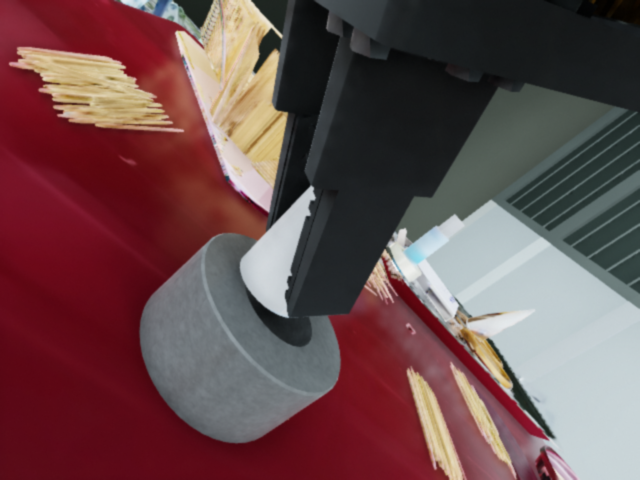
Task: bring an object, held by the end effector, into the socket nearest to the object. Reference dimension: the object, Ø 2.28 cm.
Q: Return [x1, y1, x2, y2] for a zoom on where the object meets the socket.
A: [170, 200, 350, 380]
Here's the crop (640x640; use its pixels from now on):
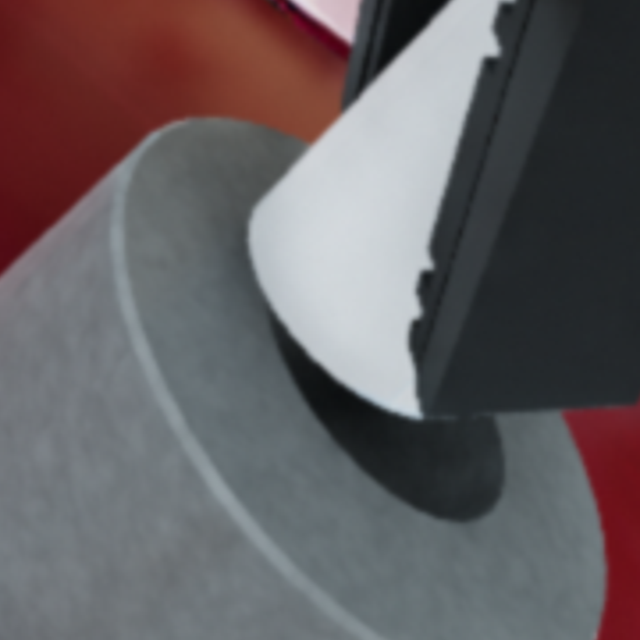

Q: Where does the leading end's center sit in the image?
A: (367, 298)

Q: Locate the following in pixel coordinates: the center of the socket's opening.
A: (391, 371)

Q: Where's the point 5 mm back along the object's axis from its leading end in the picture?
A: (407, 258)

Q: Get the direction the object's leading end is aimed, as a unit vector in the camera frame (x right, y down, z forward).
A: [-0.66, 0.66, 0.34]

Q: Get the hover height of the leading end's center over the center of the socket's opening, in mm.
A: 1.6 mm

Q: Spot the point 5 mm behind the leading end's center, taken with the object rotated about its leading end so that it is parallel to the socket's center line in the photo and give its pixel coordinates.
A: (412, 260)

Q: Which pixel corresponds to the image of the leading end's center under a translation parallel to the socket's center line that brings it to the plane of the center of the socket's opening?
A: (353, 309)

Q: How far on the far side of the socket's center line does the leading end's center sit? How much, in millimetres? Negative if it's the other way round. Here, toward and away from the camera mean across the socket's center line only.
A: 1.6

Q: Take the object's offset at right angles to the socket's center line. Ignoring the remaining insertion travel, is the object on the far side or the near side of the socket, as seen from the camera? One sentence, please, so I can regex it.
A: It is on the far side.

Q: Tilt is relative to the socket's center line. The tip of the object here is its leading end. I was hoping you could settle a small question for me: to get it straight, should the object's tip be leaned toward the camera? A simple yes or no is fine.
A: Yes

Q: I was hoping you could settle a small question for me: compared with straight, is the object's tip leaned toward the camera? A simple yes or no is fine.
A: No

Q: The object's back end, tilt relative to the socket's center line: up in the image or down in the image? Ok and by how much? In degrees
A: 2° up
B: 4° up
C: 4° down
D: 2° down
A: B

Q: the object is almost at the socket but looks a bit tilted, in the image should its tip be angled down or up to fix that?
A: its tip should be angled up.

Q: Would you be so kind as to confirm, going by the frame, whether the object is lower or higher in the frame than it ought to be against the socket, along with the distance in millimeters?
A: Higher, 5.7 mm
